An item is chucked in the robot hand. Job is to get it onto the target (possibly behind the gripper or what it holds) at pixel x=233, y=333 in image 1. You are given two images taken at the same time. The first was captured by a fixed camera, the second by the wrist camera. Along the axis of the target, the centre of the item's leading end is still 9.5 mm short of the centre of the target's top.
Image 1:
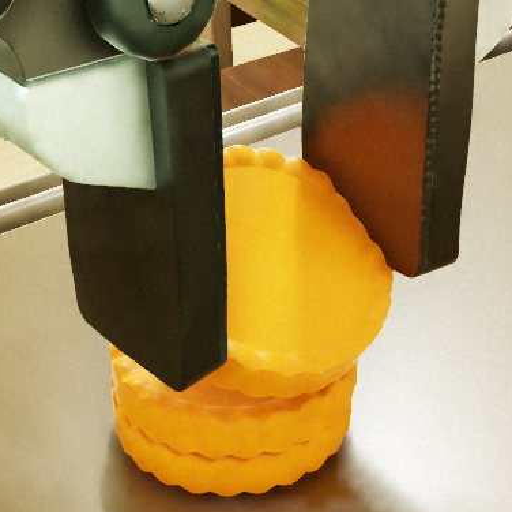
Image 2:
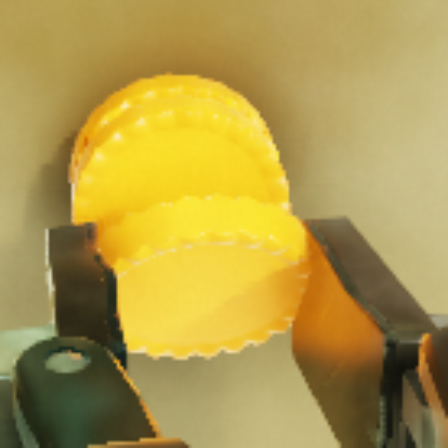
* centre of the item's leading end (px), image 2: (195, 261)
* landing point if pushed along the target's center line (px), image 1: (255, 341)
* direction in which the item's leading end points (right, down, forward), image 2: [-0.04, -0.79, 0.61]
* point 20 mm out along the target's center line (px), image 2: (196, 277)
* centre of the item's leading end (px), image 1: (252, 280)
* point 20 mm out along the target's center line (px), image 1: (226, 201)
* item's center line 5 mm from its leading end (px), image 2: (200, 291)
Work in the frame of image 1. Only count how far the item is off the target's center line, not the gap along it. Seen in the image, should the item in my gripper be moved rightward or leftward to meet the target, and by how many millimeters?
Leftward, 2.7 mm
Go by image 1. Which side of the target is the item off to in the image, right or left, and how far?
Right, 2.7 mm
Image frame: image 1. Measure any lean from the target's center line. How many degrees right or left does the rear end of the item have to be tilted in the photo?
19° left.
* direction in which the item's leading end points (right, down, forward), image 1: [-0.32, 0.55, 0.77]
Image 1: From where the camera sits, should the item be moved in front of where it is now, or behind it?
behind
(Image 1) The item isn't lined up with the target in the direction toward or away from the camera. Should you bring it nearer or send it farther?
Farther
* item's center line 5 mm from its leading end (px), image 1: (266, 259)
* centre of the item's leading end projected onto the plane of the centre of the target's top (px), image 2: (188, 231)
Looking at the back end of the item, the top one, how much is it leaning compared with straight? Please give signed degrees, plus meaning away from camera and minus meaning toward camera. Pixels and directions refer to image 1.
-23°
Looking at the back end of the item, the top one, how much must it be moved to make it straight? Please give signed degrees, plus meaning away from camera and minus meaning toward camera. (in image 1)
+23°
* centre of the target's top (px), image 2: (181, 213)
